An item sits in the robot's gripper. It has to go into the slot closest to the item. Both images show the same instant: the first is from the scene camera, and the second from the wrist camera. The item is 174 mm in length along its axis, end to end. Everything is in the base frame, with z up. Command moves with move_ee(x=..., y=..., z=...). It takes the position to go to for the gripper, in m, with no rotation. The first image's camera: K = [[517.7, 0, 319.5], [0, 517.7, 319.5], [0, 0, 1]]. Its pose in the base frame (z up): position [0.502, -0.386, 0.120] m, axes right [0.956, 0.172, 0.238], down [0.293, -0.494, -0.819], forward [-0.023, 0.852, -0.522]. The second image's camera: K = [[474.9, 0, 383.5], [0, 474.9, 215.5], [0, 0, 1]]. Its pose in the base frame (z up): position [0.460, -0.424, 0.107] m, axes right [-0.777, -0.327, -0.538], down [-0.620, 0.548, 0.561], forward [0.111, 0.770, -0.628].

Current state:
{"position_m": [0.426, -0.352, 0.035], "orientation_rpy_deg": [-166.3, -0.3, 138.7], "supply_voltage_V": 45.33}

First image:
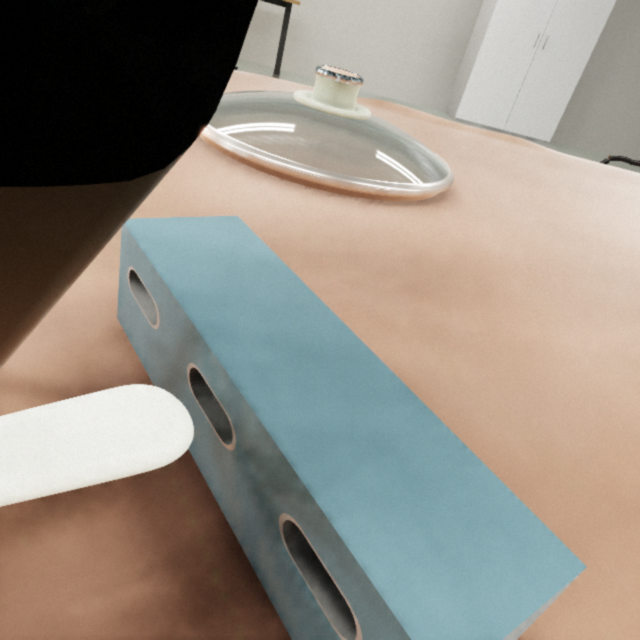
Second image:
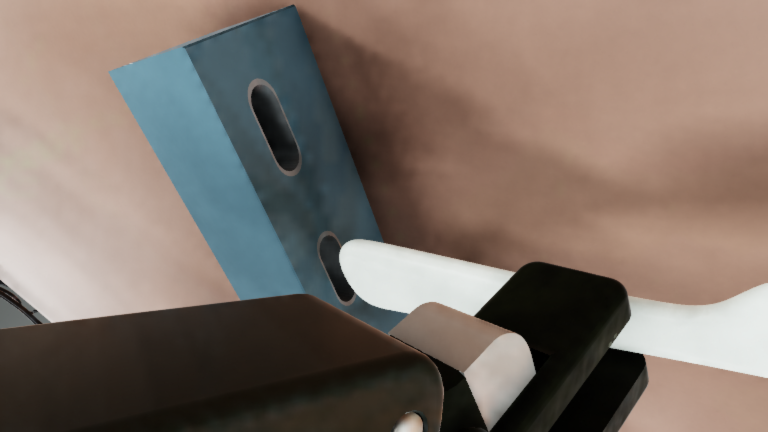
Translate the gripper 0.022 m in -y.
move_ee(x=0.426, y=-0.374, z=0.035)
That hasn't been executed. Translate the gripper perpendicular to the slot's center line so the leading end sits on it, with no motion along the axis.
move_ee(x=0.423, y=-0.349, z=0.032)
